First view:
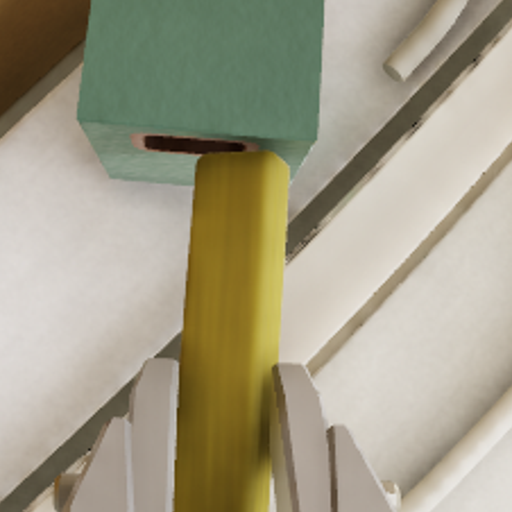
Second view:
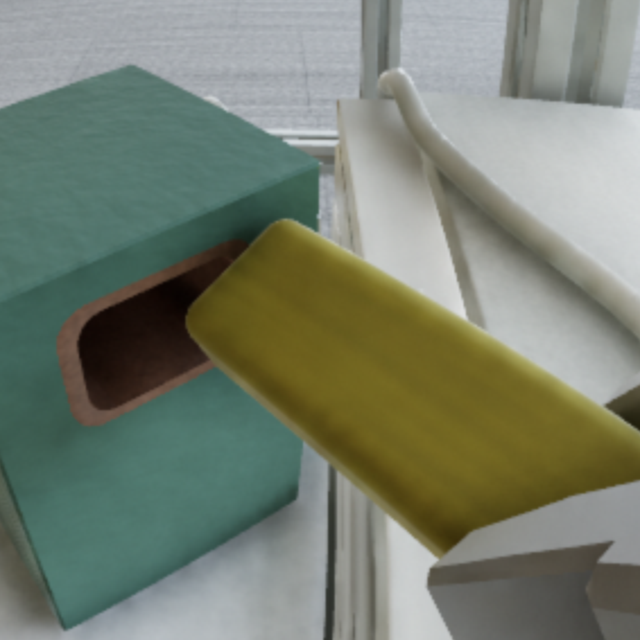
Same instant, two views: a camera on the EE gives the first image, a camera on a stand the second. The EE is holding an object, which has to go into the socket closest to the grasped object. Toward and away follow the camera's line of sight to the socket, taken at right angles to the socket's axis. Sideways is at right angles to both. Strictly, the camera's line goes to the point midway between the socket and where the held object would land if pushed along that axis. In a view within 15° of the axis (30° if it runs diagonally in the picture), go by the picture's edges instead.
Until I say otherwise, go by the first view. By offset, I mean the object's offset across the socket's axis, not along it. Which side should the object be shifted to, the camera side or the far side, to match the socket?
The far side, 3.5 mm.

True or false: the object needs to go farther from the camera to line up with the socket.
True

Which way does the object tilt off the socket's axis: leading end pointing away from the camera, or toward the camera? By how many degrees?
5° away

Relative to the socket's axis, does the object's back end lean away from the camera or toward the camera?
toward

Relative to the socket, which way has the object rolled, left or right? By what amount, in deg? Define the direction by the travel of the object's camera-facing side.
25° left

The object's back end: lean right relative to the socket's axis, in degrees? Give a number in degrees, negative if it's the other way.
0

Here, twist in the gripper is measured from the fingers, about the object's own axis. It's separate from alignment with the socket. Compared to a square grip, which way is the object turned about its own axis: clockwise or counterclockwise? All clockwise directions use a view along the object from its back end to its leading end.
counterclockwise

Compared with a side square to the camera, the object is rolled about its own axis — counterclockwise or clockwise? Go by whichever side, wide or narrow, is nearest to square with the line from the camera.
counterclockwise

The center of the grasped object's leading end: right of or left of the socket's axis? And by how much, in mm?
10.8 mm right

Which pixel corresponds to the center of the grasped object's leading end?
(243, 156)

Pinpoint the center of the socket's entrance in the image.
(194, 146)

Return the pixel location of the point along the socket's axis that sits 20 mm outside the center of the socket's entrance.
(186, 236)

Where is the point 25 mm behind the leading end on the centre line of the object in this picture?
(235, 270)

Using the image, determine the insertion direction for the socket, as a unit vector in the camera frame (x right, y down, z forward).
[0.08, -0.96, 0.28]

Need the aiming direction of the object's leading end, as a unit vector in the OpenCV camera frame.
[0.07, -0.93, 0.36]

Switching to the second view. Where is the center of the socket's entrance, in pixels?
(165, 335)

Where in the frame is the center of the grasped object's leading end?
(244, 286)

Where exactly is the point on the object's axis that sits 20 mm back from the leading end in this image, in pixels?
(356, 365)

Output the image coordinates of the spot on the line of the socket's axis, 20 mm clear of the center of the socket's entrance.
(265, 434)

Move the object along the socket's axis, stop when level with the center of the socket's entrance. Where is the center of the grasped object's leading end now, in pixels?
(234, 278)

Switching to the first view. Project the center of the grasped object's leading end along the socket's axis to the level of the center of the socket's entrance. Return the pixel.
(244, 147)
